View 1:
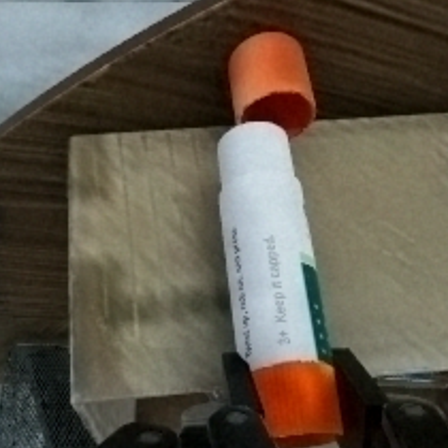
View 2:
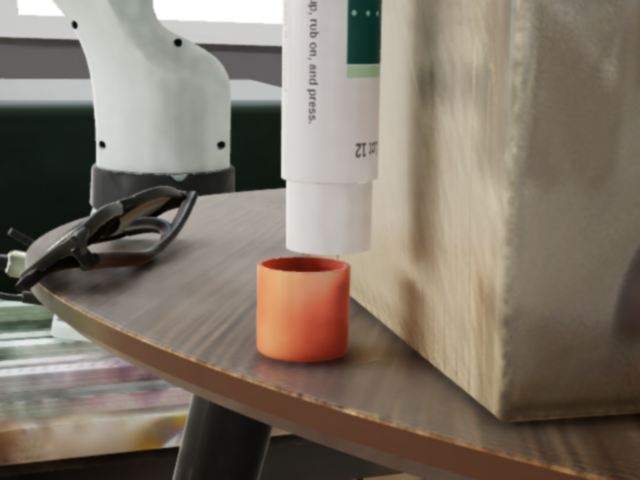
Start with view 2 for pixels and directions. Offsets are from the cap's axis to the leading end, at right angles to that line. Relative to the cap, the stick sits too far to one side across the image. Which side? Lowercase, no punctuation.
right
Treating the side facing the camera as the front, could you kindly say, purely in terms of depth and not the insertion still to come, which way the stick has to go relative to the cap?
Toward the back
